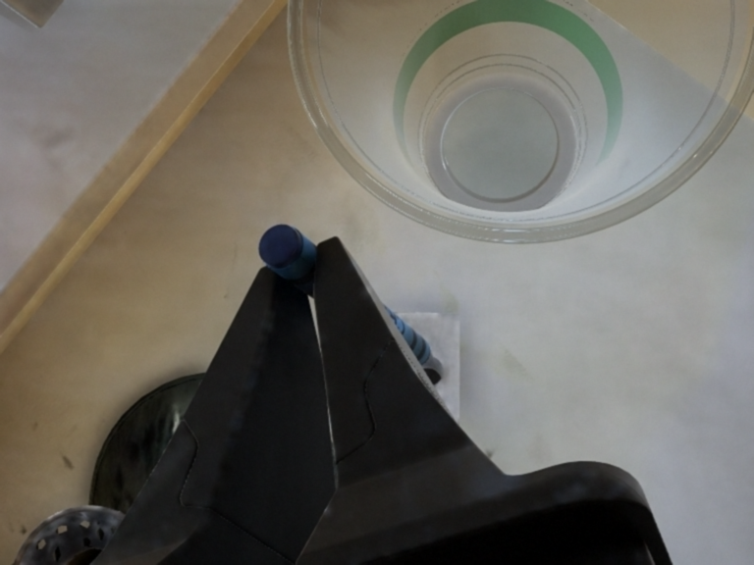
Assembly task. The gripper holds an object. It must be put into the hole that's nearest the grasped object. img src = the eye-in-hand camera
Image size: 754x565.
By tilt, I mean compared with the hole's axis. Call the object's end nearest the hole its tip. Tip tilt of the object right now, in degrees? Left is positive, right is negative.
-18°
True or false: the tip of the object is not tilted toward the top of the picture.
False
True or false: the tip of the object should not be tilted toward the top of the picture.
True
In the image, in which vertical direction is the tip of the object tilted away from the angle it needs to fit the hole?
Up
